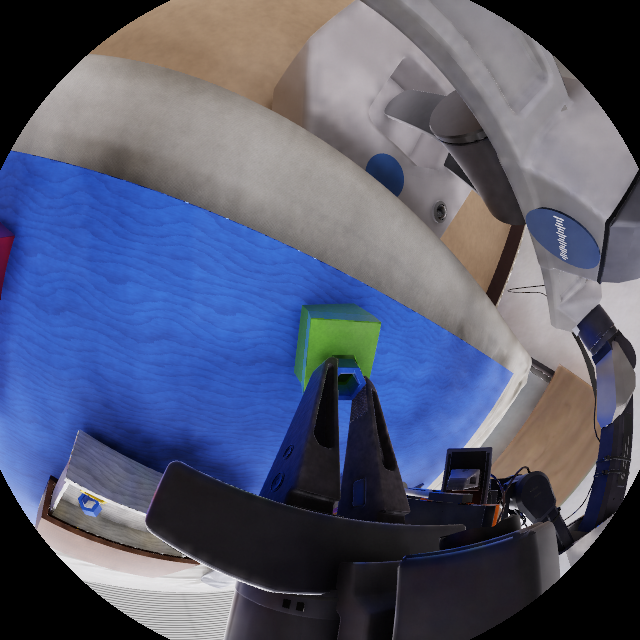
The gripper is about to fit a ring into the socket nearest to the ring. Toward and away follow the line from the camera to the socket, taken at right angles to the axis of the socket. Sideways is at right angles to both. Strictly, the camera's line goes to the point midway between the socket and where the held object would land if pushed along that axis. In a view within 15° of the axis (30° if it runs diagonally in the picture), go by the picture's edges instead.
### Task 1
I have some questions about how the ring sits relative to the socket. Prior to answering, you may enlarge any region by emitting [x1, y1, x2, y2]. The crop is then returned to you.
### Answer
[290, 310, 390, 410]
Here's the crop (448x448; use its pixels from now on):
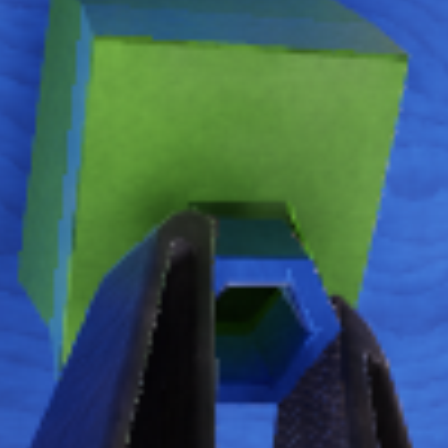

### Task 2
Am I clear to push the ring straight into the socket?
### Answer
Not yet. Swing the ring's rear end 2° left and 3° away from the camera, pivoting on its leading end. Then push it straight in.

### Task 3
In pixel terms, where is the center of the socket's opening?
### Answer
(229, 278)

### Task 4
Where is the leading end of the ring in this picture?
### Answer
(228, 289)

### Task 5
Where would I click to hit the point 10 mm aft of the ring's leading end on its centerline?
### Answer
(247, 326)

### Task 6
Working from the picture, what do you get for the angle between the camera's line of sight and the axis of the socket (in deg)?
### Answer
33°

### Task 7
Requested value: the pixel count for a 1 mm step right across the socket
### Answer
7.8

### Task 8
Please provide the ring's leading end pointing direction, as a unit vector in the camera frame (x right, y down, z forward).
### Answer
[-0.15, -0.24, 0.96]

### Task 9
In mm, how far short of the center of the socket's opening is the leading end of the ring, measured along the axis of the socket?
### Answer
2.1 mm

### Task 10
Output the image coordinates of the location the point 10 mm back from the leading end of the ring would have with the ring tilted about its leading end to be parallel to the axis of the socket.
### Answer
(246, 331)

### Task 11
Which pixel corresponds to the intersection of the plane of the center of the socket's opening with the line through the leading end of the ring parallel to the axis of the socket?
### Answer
(224, 281)

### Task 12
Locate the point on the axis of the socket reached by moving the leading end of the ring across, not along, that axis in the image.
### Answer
(232, 286)
